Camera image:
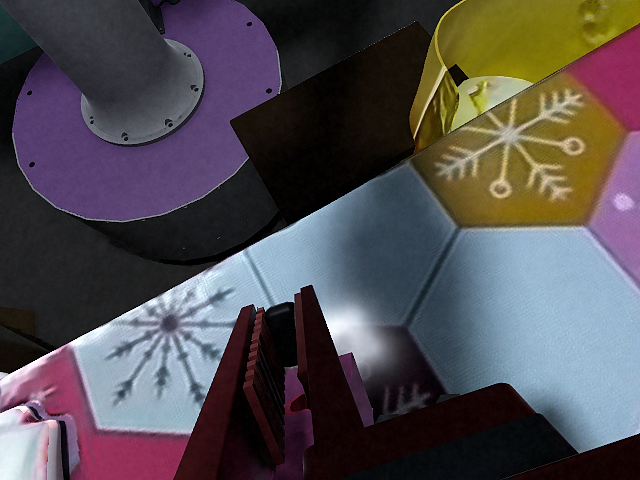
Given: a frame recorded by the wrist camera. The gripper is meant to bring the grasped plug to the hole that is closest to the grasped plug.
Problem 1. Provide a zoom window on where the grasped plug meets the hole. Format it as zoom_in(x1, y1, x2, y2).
zoom_in(220, 280, 400, 460)
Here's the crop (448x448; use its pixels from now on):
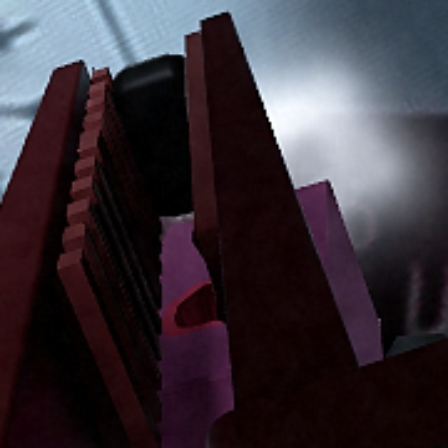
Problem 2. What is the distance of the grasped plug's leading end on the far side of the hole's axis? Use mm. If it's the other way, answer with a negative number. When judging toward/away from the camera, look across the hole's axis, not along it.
-4.2
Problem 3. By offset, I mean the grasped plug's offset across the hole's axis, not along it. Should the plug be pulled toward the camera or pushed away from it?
pushed
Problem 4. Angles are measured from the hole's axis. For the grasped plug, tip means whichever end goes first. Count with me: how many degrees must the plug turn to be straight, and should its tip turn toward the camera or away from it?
7 degrees, toward the camera.
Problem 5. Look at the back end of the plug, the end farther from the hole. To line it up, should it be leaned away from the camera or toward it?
Away
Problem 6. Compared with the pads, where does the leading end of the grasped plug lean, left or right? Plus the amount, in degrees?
0°
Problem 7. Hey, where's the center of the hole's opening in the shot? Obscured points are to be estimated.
[228, 296]
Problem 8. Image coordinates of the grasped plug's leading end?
[197, 206]
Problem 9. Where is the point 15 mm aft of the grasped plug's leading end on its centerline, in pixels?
[158, 98]
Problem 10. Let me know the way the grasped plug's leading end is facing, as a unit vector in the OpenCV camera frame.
[0.31, 0.93, 0.20]
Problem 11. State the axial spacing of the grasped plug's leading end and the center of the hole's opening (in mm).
13.9 mm
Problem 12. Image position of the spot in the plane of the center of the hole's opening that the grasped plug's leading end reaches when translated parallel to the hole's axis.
[235, 310]
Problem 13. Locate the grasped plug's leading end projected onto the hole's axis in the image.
[192, 196]
